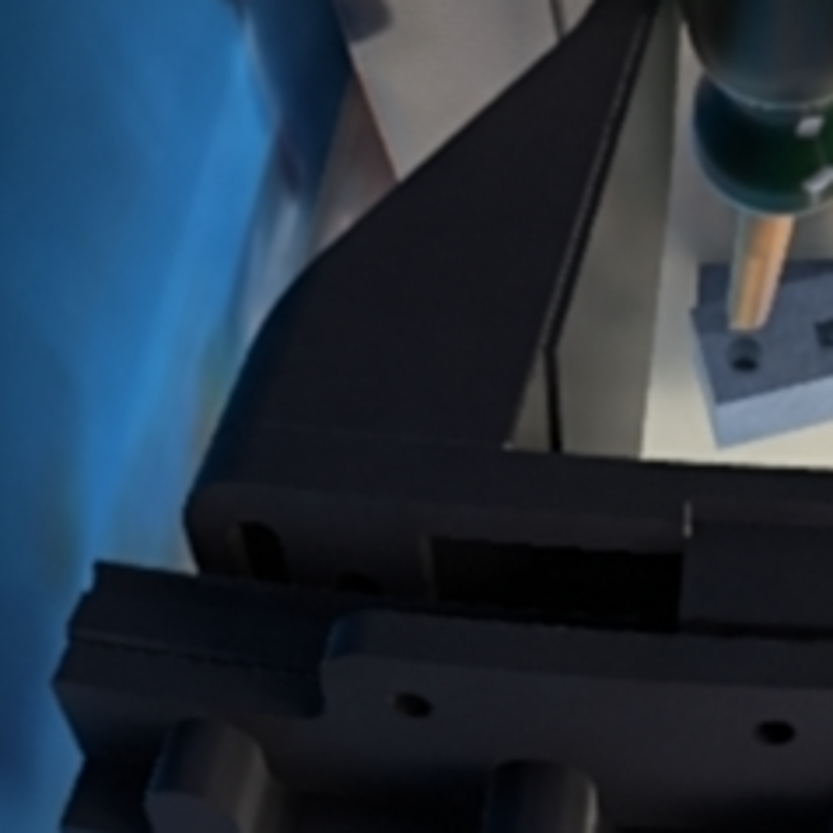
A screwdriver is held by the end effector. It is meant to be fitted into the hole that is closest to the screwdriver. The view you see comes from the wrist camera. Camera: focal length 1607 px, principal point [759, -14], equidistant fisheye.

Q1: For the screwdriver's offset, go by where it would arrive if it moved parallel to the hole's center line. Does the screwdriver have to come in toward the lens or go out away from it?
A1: in
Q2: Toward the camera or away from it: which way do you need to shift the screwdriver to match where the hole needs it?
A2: Toward
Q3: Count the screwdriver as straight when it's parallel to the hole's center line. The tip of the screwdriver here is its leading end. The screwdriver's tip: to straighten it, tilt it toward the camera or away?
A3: Toward, by 5°.
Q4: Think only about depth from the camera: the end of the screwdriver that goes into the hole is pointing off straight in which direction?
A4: Away from the camera
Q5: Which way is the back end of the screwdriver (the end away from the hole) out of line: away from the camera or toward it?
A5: Toward it
